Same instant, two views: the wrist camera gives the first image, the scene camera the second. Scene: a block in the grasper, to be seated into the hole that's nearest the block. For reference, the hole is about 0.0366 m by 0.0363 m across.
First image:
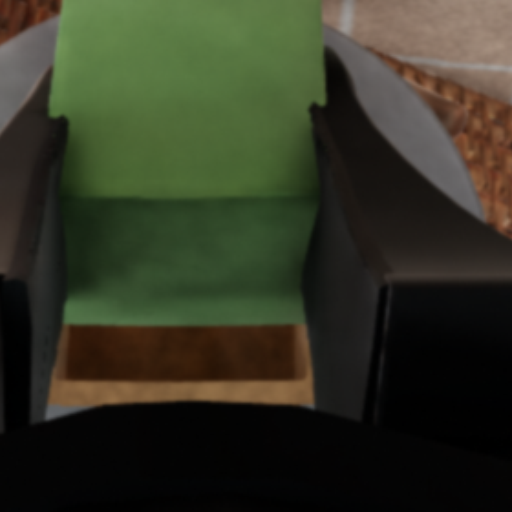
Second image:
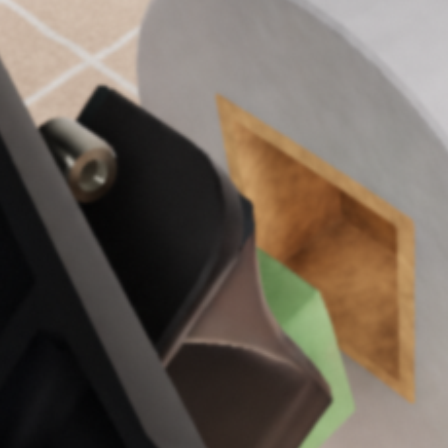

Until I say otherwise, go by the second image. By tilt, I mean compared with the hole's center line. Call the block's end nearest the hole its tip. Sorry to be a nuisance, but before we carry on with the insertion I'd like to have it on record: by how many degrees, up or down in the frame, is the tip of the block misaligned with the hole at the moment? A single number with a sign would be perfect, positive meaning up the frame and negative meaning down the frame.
+7°

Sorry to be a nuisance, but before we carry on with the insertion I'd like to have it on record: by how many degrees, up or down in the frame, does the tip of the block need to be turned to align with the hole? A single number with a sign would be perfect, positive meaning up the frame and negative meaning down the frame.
-7°

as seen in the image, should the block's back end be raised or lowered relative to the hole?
it should be raised.

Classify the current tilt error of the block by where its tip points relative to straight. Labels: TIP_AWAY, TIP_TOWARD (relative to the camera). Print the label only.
TIP_TOWARD

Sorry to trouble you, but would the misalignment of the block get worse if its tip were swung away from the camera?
No

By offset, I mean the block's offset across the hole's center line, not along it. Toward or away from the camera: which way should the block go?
Toward the camera

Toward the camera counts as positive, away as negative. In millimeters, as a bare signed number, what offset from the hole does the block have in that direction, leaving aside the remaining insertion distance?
-2

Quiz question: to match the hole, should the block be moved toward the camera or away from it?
Toward it

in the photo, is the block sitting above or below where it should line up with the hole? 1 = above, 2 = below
2
